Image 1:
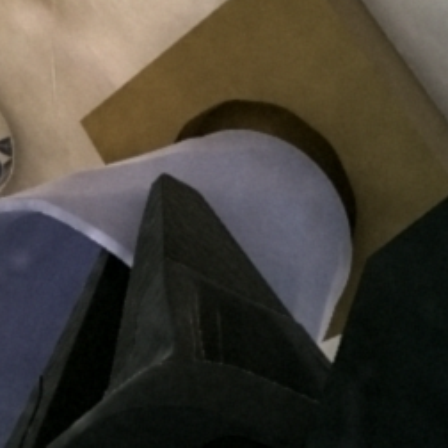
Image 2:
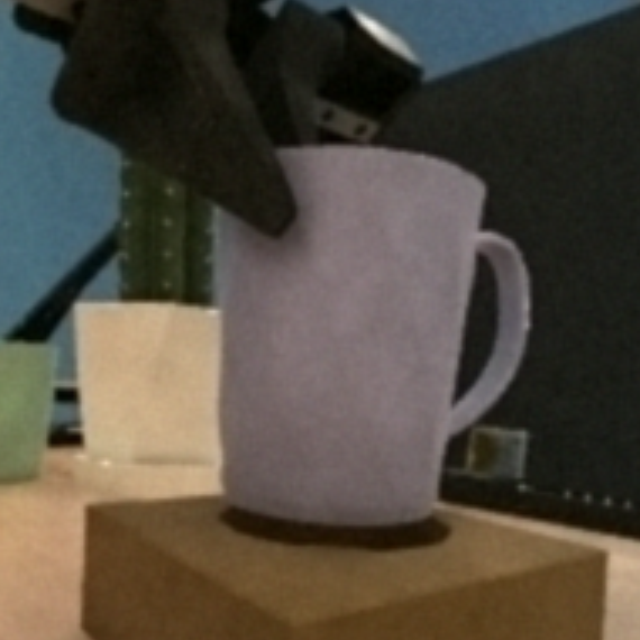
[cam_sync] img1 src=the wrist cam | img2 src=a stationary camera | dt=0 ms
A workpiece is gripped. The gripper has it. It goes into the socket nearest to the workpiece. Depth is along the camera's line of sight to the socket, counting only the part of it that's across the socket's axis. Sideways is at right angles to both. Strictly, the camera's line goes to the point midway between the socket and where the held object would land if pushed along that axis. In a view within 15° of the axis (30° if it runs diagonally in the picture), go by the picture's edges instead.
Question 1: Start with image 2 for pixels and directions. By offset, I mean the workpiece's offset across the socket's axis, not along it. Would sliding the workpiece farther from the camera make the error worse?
Yes
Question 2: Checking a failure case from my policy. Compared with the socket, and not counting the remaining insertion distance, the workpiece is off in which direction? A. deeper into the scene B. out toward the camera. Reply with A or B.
A
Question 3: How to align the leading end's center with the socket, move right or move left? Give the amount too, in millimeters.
3 mm right
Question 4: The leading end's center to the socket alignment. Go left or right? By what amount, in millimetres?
3 mm right
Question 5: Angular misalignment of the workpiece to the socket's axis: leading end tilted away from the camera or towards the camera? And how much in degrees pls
1 degree away
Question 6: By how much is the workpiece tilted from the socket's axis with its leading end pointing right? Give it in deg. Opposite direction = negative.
-1
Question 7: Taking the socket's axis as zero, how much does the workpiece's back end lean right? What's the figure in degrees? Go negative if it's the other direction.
1
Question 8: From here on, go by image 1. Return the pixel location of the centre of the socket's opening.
(252, 201)
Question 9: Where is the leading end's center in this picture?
(253, 227)
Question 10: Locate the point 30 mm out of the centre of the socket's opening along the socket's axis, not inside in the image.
(214, 233)
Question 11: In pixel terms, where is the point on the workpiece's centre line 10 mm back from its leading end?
(240, 238)
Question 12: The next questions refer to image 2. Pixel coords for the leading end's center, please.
(326, 499)
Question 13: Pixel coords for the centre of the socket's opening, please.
(334, 520)
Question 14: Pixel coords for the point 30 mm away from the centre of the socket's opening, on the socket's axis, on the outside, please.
(339, 426)
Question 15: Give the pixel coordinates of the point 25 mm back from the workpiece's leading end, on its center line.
(331, 423)
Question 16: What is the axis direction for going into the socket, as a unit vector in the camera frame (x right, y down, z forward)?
[-0.05, 1.00, 0.02]
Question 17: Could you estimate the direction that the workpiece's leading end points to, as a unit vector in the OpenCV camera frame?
[-0.07, 1.00, 0.03]
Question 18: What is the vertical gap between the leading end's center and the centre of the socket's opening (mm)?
5
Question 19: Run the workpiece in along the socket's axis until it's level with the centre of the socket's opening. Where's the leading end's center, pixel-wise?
(325, 514)
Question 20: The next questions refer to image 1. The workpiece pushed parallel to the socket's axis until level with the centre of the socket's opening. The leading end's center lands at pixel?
(259, 221)
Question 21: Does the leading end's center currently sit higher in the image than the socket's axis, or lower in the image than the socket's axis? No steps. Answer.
lower
